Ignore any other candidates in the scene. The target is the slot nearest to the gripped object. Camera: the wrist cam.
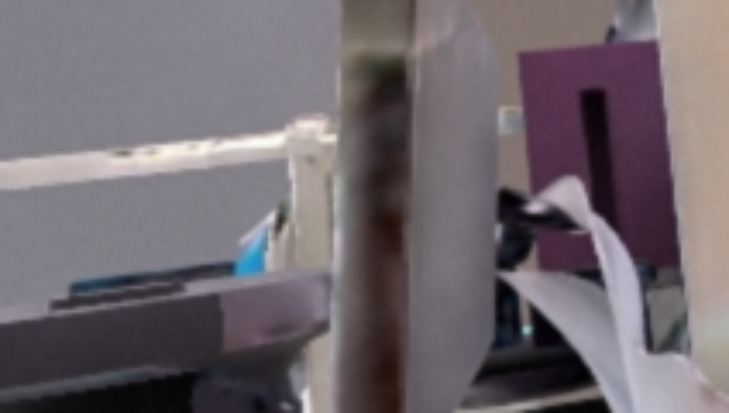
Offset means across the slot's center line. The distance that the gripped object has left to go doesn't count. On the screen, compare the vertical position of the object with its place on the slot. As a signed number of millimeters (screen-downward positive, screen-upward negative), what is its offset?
+6.7 mm
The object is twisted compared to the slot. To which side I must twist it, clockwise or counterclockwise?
Counterclockwise
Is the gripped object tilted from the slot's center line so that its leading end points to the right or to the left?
Left
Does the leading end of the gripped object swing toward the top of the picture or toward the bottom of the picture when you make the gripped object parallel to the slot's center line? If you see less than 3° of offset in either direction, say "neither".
neither
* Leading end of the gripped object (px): (479, 196)
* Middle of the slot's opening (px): (600, 179)
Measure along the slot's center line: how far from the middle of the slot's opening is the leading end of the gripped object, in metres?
Can't tell exactly when looking along the axis: roughly 0.1560 to 0.2090 m. A look from the side would settle it.
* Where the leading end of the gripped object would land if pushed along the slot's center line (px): (552, 195)
